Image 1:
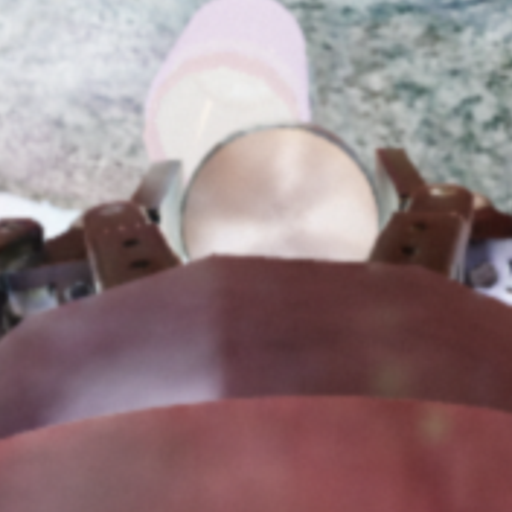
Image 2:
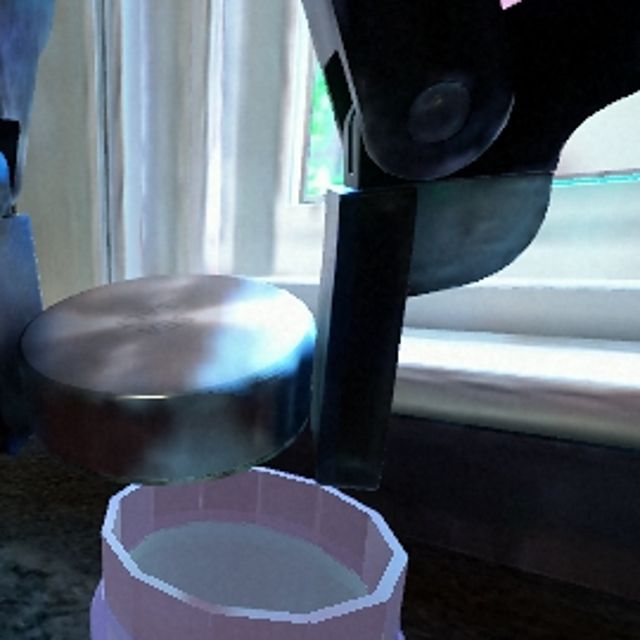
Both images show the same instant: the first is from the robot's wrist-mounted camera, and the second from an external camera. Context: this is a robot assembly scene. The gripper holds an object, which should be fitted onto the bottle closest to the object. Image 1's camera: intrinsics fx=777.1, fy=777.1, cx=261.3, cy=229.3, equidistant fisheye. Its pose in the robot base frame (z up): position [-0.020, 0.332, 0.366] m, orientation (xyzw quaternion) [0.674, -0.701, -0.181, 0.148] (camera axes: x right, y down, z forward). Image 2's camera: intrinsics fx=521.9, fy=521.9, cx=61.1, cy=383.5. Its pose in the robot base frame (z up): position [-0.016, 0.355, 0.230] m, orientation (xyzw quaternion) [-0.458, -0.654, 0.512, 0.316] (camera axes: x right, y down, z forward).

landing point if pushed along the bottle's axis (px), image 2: (162, 467)
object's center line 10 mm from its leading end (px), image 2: (158, 343)
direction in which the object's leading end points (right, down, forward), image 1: [0.04, -0.21, 0.98]
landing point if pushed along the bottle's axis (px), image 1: (282, 191)
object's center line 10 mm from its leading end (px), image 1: (280, 222)
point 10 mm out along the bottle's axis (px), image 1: (218, 154)
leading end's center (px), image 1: (281, 214)
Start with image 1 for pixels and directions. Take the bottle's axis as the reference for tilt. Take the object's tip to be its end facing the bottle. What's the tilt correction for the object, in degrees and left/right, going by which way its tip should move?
1.9° left
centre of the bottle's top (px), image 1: (222, 139)
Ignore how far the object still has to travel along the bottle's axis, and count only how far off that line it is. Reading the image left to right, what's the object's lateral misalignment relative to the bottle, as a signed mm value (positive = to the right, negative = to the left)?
+16 mm
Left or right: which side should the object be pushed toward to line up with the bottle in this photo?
left
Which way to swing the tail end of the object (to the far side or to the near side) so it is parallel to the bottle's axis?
far side
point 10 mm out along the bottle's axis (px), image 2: (244, 456)
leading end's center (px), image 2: (162, 397)
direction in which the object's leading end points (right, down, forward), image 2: [0.16, 0.86, 0.49]
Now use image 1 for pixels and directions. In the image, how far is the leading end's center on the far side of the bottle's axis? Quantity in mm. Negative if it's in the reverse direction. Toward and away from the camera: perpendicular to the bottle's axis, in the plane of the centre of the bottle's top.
12
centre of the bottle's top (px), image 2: (241, 523)
